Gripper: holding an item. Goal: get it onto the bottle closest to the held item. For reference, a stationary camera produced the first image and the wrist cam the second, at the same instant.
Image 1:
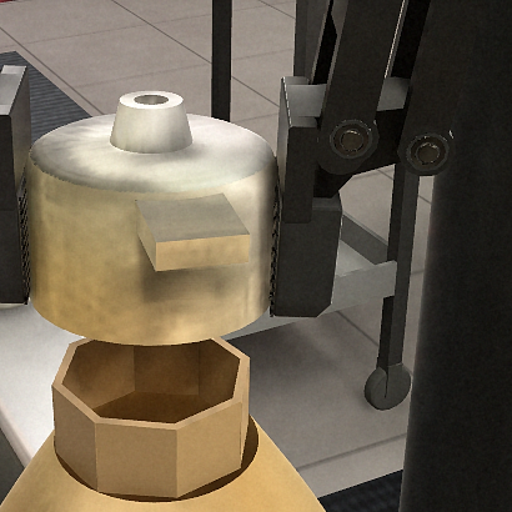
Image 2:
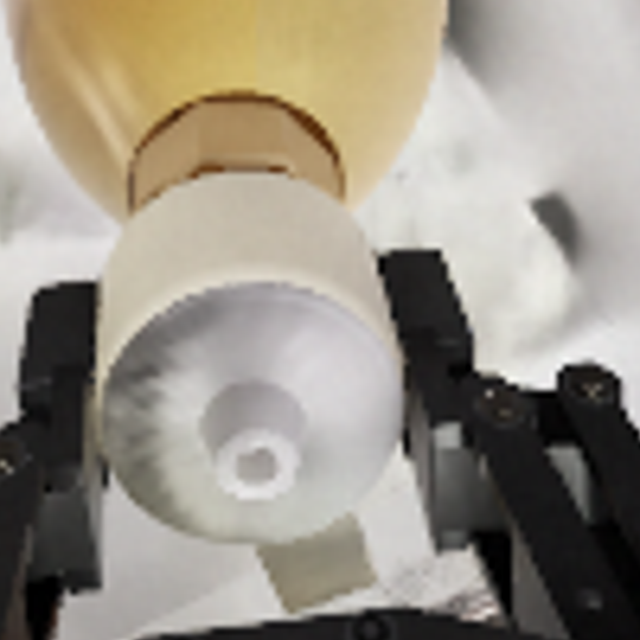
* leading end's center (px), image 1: (151, 295)
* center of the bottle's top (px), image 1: (152, 371)
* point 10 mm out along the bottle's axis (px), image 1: (151, 316)
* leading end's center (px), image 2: (240, 293)
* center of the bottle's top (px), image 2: (237, 244)
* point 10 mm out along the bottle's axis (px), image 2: (241, 292)
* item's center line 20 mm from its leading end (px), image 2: (249, 395)
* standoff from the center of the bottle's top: 12.5 mm
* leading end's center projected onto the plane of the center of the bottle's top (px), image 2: (236, 233)
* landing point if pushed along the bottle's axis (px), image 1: (152, 364)
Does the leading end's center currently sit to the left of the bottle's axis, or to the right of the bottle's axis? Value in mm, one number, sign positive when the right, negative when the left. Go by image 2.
-0.1
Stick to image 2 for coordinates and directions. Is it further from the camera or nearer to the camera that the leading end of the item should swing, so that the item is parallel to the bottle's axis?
nearer
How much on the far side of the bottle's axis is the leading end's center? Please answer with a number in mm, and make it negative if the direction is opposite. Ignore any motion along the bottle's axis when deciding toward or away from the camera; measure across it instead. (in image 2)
-1.9
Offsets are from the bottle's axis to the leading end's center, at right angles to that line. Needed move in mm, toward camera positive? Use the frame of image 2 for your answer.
-1.9 mm
